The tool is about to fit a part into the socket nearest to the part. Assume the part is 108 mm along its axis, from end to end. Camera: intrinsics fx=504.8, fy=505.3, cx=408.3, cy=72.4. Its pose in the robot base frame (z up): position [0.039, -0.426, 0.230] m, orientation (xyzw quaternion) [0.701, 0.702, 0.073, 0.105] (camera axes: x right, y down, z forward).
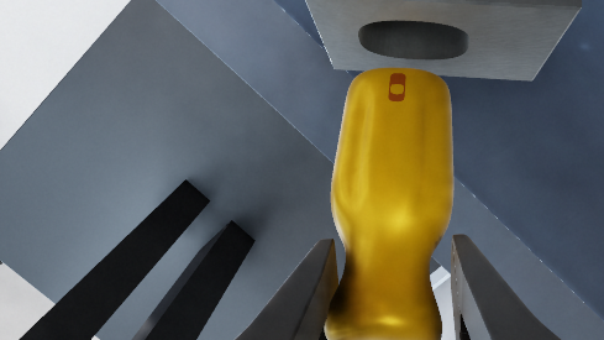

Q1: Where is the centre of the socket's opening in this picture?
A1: (413,41)

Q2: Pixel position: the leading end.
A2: (400,90)

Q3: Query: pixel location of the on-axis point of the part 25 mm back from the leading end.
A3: (394,171)

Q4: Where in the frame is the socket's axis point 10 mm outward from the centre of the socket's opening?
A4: (411,78)

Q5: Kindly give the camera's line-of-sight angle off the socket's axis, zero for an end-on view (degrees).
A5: 66.5°

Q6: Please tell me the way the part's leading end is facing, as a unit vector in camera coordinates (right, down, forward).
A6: [0.04, -0.73, 0.68]

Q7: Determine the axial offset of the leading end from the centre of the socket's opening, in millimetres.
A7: 10 mm

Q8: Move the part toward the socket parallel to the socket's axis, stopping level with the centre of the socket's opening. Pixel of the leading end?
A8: (402,54)

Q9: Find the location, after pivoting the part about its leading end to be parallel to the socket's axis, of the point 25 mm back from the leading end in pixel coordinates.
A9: (392,185)

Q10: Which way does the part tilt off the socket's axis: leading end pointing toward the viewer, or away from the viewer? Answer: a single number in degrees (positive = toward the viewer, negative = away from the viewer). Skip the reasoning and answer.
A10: -22.9

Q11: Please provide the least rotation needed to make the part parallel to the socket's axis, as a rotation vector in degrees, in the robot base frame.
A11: [2, 23, -1]

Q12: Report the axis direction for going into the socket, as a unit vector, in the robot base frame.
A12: [-0.82, 0.04, -0.57]

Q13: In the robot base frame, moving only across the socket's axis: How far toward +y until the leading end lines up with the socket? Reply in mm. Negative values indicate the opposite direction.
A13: +3

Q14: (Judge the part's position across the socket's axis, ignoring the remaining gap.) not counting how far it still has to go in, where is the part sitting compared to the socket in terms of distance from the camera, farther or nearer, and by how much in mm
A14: farther, 9 mm

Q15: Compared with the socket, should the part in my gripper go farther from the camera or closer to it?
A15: It should go closer to the camera.

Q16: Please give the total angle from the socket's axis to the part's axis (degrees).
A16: 23.0°
